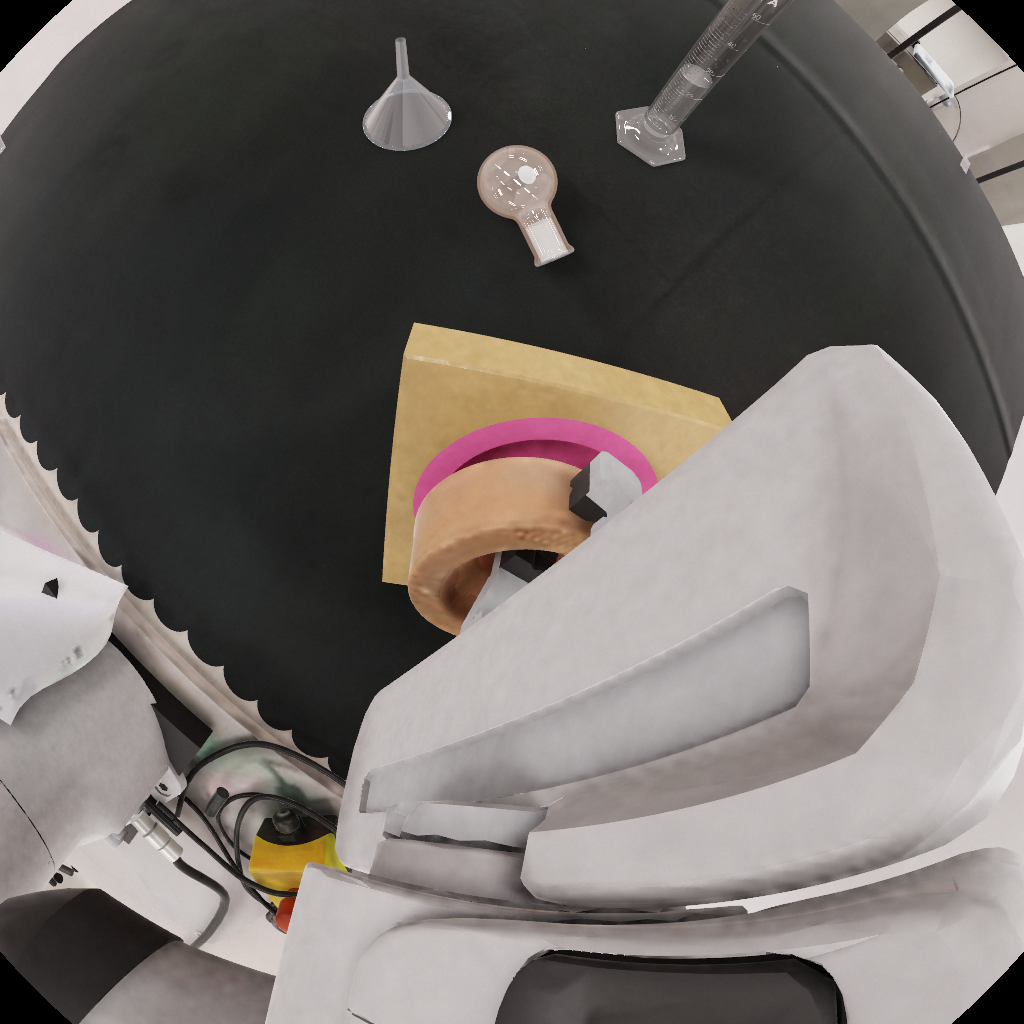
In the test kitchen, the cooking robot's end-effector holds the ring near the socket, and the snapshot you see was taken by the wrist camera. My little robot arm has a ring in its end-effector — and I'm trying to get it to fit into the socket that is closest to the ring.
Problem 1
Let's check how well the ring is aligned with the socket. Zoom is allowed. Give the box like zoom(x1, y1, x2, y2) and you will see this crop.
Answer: zoom(310, 280, 770, 740)
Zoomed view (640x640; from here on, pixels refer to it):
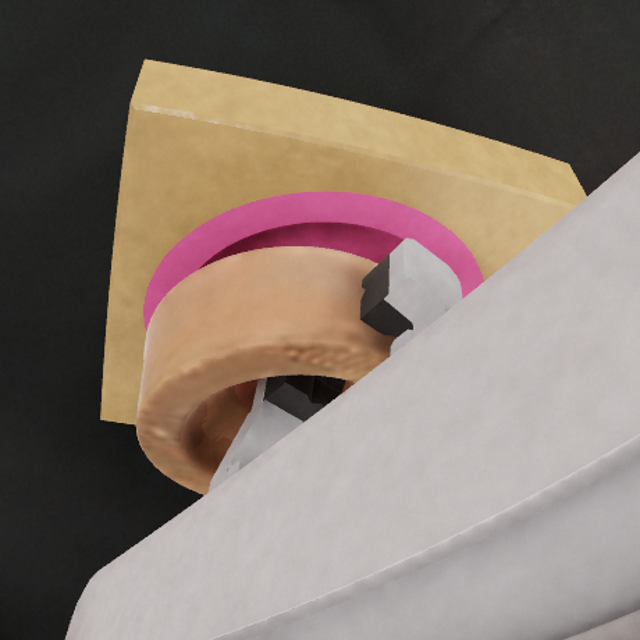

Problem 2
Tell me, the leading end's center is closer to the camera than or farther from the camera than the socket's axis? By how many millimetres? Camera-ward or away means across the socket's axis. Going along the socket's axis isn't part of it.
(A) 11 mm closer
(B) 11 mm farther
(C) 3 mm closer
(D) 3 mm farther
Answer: A

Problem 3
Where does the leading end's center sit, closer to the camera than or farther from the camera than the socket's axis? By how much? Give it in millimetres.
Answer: 11 mm closer

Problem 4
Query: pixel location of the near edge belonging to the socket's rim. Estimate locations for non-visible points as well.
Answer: [312, 222]

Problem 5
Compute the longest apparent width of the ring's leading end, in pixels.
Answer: 286

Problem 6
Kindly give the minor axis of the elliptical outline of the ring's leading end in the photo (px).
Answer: 183

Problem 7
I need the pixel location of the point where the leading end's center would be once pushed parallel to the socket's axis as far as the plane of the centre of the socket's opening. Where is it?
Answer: [288, 305]

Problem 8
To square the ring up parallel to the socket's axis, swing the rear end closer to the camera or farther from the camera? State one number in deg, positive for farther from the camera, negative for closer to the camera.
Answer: 1.0

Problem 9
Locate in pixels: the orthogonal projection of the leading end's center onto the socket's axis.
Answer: [319, 371]

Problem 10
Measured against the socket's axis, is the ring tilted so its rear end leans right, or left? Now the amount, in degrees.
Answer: 0.2° right

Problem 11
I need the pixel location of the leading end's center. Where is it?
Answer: [290, 350]

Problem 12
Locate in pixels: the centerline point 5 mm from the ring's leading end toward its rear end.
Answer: [290, 364]

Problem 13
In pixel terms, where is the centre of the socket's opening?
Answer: [316, 327]

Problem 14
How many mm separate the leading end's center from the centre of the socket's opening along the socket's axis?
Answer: 17 mm

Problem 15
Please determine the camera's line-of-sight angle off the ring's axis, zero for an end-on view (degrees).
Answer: 51.2
